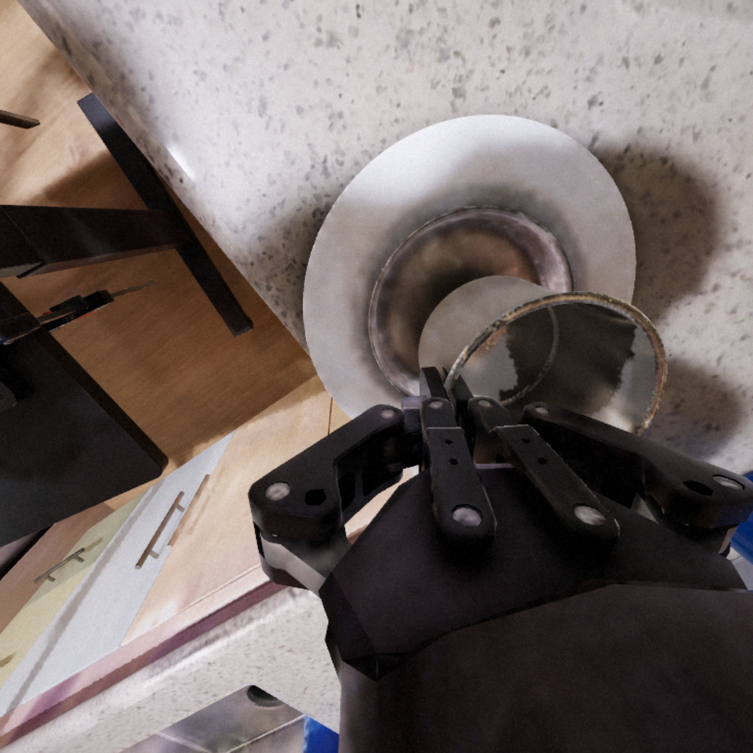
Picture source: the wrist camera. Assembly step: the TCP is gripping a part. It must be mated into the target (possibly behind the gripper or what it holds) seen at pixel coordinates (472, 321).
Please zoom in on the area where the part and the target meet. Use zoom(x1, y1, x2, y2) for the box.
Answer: zoom(230, 60, 700, 530)
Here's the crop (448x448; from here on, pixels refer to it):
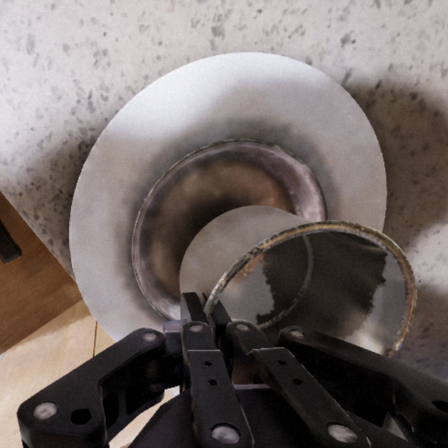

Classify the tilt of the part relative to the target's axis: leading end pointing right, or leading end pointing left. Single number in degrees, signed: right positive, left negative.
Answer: 1

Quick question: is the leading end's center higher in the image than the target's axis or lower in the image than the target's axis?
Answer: Lower

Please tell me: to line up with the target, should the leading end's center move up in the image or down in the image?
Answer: Up

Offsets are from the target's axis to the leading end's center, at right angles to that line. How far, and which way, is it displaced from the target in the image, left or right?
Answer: 10.9 mm right

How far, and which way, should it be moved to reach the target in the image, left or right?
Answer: 10.9 mm left

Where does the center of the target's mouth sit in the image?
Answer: [230, 249]

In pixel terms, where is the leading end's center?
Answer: [245, 274]

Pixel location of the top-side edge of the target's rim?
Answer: [243, 142]

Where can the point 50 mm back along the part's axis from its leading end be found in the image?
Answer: [278, 305]

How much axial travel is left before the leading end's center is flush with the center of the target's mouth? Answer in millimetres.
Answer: 3.5 mm

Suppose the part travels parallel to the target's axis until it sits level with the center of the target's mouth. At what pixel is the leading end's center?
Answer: [243, 272]
